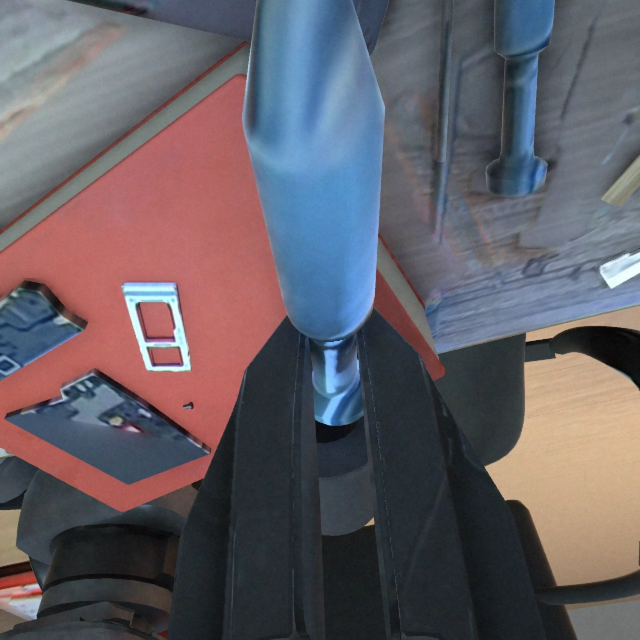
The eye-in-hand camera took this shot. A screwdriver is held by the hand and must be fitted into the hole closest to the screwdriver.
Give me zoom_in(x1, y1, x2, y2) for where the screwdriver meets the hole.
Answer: zoom_in(140, 100, 490, 450)
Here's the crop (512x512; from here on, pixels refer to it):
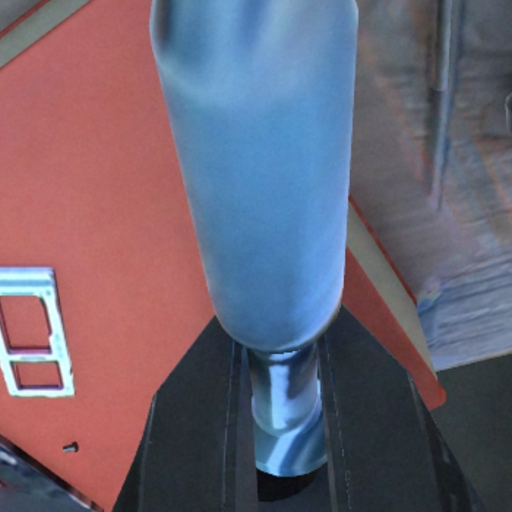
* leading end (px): (287, 423)
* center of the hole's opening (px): (267, 445)
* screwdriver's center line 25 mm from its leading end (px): (283, 351)
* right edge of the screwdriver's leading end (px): (343, 417)
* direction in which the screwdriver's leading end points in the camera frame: [0.05, 0.49, 0.87]
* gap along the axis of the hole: 2.3 mm
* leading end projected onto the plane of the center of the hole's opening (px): (288, 429)
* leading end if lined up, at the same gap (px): (266, 439)
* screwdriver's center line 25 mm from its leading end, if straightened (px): (280, 335)
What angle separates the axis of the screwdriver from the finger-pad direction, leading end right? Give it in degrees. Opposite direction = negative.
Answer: -2.2
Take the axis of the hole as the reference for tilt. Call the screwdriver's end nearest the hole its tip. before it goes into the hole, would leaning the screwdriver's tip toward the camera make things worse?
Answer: no
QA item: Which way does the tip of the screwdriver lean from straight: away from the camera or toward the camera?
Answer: The tip leans 5.6° away from the camera.
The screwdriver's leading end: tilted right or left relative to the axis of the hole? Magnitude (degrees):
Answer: 0.4° left
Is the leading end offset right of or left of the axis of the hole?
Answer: right
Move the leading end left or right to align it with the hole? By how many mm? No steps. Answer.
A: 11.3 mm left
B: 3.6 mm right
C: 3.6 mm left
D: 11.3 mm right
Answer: C
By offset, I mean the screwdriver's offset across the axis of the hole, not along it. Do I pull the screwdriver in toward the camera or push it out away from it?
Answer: Pull it in toward the camera, 2.3 mm.
